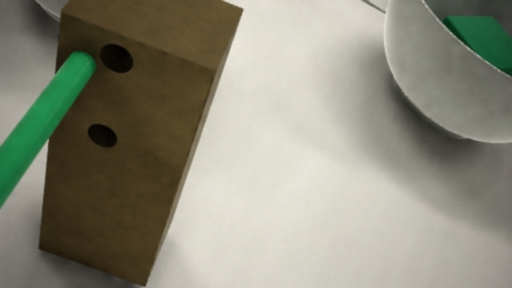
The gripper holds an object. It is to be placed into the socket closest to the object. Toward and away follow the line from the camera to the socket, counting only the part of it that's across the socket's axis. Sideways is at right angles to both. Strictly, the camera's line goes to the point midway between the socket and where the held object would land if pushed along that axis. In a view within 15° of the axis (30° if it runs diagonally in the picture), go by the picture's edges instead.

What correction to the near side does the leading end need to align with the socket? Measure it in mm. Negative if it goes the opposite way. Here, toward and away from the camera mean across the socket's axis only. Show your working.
Leading end at [82, 63], socket at [116, 58]
Gap along the axis ≈ 3.4 mm
Pushed straight in, it lands at [87, 57]
Its miss has a component of 15.4 px to the far side
Scale that way ≈ 2.59 px/mm
Offset = 15.4 / 2.59 = 5.9 mm
Answer: 5.9

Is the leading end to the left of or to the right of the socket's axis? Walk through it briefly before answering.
Leading end at [82, 63], socket at [116, 58]
Gap along the axis ≈ 3.4 mm
Pushed straight in, it lands at [87, 57]
Its miss has a component of 25.0 px left
Scale that way ≈ 3.63 px/mm
Offset = 25.0 / 3.63 = 6.9 mm
Answer: Left

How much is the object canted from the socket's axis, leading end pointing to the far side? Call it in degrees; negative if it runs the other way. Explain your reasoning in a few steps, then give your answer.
If it were straight, the object would be seen about 44° from end-on
It's seen about 38° from end-on
Its rear end leans 44 - 38 = 6° to the near side, so its leading end points to the far side
Answer: 6

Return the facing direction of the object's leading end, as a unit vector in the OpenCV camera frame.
[0.13, -0.60, 0.79]
